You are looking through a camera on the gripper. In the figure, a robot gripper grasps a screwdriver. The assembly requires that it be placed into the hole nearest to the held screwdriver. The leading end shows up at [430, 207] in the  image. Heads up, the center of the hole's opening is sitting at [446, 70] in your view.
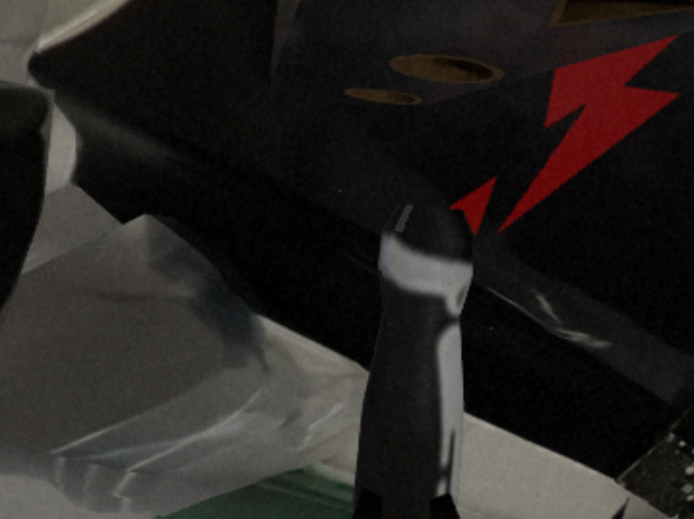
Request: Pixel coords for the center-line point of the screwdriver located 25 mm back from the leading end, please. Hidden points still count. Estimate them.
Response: [420, 326]
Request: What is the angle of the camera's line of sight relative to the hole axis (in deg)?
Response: 77
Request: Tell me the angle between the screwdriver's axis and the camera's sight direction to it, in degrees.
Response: 88
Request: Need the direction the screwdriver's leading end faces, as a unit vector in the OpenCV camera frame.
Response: [0.09, -0.99, 0.12]
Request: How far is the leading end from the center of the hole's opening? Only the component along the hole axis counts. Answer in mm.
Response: 31.8 mm
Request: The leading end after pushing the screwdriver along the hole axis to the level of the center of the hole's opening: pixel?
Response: [446, 60]
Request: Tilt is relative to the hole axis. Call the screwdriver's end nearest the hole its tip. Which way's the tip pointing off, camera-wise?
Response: Away from the camera.
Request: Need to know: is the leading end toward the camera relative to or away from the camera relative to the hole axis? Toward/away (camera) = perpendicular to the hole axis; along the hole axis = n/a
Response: Toward
